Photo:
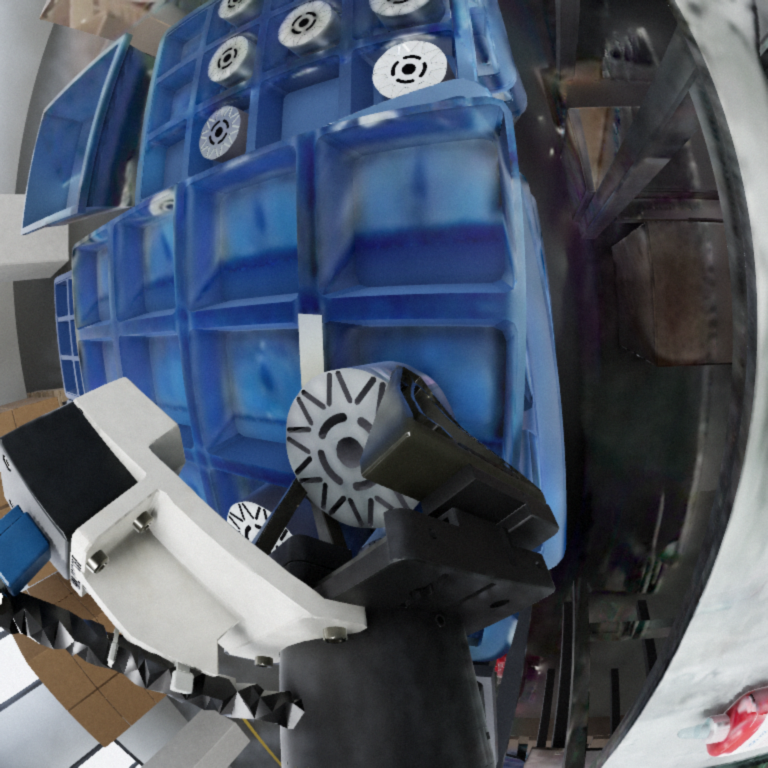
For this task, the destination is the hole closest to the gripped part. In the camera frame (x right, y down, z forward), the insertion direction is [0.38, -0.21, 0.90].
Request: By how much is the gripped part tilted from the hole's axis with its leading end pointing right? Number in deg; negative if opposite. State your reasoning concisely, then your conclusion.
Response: Leading end at (389, 431)
30 mm back along its center line: (361, 446)
If it were straight, that would be at (365, 452)
The difference has a component of 4.2 px left
At about 1.97 px/mm, that's 4.2 / 1.97 = 2.1 mm
Its tail end leans asin(2.1 / 30) = 4° that way, so its leading end points right
So: 4
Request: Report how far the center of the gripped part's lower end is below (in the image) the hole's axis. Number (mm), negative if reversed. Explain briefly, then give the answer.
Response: Leading end at (389, 431), hole at (413, 413)
Gap along the axis ≈ 7.9 mm
Pushed straight in, it lands at (394, 426)
Its miss has a component of 15.9 px toward the bottom of the picture
Scale that way ≈ 1.74 px/mm
Offset = 15.9 / 1.74 = 9.1 mm
So: 9.1
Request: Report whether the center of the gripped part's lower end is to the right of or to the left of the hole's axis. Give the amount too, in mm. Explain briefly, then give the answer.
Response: Leading end at (389, 431), hole at (413, 413)
Gap along the axis ≈ 7.9 mm
Pushed straight in, it lands at (394, 426)
Its miss has a component of 18.4 px left
Scale that way ≈ 1.75 px/mm
Offset = 18.4 / 1.75 = 10.5 mm
So: 10.5 mm left
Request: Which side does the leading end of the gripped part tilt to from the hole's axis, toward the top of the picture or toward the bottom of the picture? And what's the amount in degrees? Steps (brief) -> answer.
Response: Leading end at (389, 431)
30 mm back along its center line: (361, 446)
If it were straight, that would be at (365, 452)
The difference has a component of 4.9 px toward the top of the picture
At about 1.97 px/mm, that's 4.9 / 1.97 = 2.5 mm
Its tail end leans asin(2.5 / 30) = 5° that way, so its leading end points toward the bottom of the picture
So: 5° down
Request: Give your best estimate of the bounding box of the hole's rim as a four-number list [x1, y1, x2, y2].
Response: [320, 318, 518, 506]
